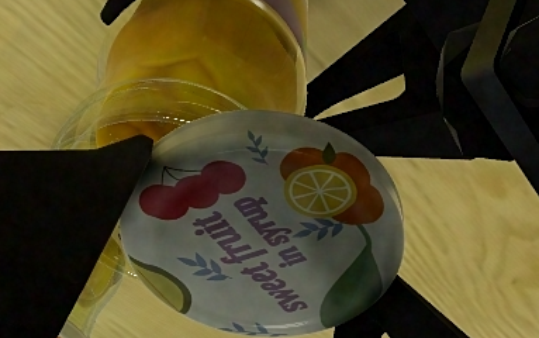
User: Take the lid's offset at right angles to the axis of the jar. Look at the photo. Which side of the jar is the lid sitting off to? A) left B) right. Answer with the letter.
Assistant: B
